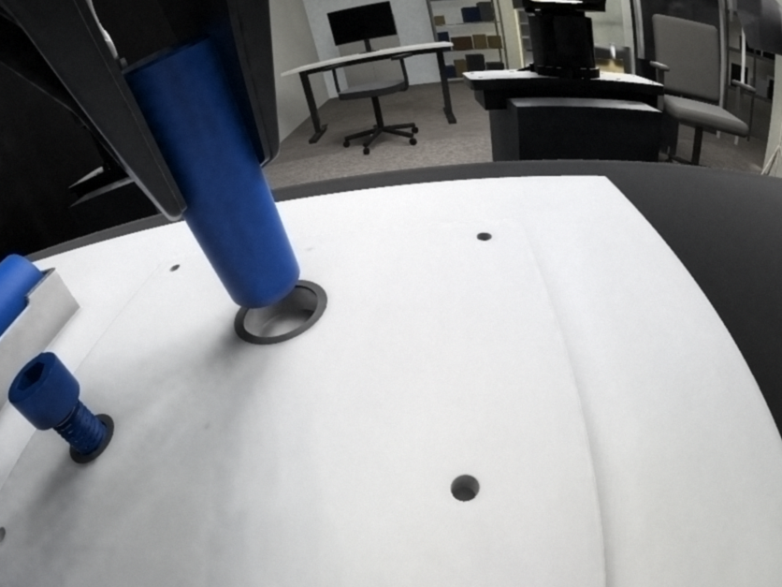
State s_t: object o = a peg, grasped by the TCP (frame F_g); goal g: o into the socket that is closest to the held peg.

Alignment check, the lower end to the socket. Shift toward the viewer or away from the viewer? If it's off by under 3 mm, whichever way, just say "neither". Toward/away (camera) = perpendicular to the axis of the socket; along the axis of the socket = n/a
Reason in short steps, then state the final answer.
Lower end at (264,280), socket at (279,309)
Gap along the axis ≈ 6.8 mm
Pushed straight in, it lands at (274,305)
Its miss has a component of 5.6 px away from the viewer
Scale that way ≈ 2.6 px/mm
Offset = 5.6 / 2.6 = 2.2 mm
Final answer: neither

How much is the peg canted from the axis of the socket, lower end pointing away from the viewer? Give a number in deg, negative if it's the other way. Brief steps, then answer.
If it were straight, the peg would be seen about 60° from end-on
It's seen about 49° from end-on
Its upper end leans 60 - 49 = 11° toward the viewer, so its lower end points away from the viewer
Final answer: 11

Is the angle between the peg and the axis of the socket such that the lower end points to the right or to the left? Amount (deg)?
right, 3°

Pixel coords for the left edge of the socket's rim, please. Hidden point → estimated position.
(242,324)

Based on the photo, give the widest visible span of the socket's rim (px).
79 px

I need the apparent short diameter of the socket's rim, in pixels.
46 px

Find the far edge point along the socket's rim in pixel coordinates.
(271,289)

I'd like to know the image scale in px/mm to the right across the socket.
4.6

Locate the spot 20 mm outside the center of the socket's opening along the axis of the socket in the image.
(247,228)

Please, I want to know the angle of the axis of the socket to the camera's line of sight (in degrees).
55°
